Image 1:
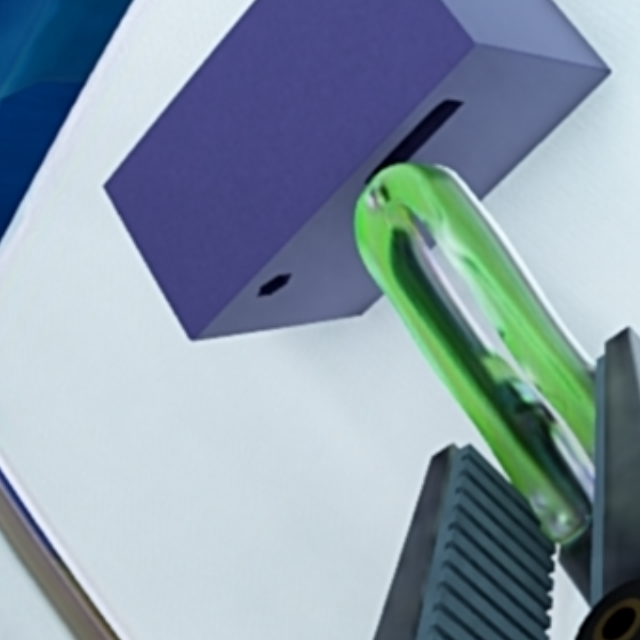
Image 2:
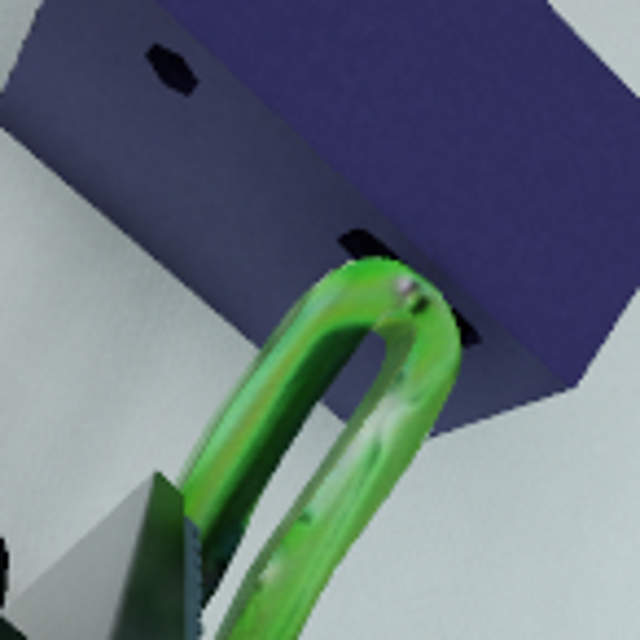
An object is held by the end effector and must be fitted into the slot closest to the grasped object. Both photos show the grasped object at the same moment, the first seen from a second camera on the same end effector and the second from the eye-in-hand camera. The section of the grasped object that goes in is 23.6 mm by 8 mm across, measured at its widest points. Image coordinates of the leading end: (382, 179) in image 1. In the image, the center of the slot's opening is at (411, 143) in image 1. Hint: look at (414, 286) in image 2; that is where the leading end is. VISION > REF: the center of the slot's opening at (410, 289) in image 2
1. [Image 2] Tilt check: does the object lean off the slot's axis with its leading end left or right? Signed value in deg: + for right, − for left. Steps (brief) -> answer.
Leading end at (414, 286)
30 mm back along its center line: (297, 465)
If it were straight, that would be at (291, 467)
The difference has a component of 4.3 px right
At about 8.04 px/mm, that's 4.3 / 8.04 = 0.5 mm
Its back end leans asin(0.5 / 30) = 1° that way, so its leading end points left
Answer: -1
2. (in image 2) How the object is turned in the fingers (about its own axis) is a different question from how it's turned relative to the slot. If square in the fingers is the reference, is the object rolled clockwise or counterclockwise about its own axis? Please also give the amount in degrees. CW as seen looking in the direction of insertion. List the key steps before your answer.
Across its leading end, its midline runs from (380, 258) to (446, 313)
Square in the fingers, that would run from (384, 255) to (442, 316)
So it's rolled about 10° counterclockwise
Answer: 10° counterclockwise
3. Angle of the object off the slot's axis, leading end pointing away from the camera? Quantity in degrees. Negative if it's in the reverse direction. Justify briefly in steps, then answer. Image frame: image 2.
If it were straight, the object would be seen about 61° from end-on
It's seen about 58° from end-on
Its back end leans 61 - 58 = 3° towards the camera, so its leading end points away from the camera
Answer: 3
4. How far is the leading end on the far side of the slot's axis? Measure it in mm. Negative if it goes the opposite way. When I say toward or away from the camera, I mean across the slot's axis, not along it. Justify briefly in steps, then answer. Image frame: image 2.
Image 2: leading end at (414, 286), slot at (410, 289)
Image 1: leading end at (382, 179), slot at (411, 143)
Let g be the gap along the axis, d the offset away from image 2's camera, and s the offset to the right in image 2
s ≈ 0.1 mm
In image 2 it looks -0.6 mm out along the axis: 0.88 g + 0.48 d = -0.6
In image 1 it looks -7.8 mm across the axis (right is positive): 0.62 d + 0.78 s = -7.8
Solving: g = 6.2 mm, d = -12.7 mm
Answer: -12.7
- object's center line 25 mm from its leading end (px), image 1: (459, 293)
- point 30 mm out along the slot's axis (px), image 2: (297, 457)
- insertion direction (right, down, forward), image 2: [0.54, -0.81, 0.22]
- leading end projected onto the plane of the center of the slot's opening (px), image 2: (438, 249)
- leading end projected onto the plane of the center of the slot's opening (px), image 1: (363, 152)
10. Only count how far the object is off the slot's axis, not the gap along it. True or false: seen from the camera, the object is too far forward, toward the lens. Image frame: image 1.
True
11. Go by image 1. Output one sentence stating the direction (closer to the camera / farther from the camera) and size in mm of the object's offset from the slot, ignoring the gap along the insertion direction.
The object is 9.9 mm closer to the camera.
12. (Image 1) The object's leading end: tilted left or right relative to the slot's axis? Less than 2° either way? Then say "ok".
ok
